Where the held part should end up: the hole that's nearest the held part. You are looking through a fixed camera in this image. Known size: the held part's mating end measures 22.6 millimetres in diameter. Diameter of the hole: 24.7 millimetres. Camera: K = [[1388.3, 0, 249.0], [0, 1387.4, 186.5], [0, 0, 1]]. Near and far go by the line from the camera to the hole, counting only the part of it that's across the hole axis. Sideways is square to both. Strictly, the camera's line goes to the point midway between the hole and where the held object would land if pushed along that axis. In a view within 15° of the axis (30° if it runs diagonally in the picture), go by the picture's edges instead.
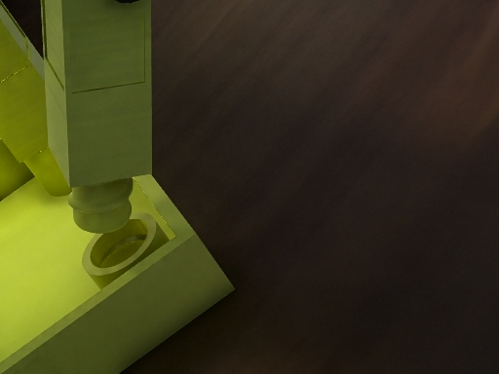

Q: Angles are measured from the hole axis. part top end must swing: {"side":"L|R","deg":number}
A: {"side":"L","deg":28}
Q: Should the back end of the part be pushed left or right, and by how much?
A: Left, 28°
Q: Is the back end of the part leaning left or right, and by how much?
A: Right, 28°
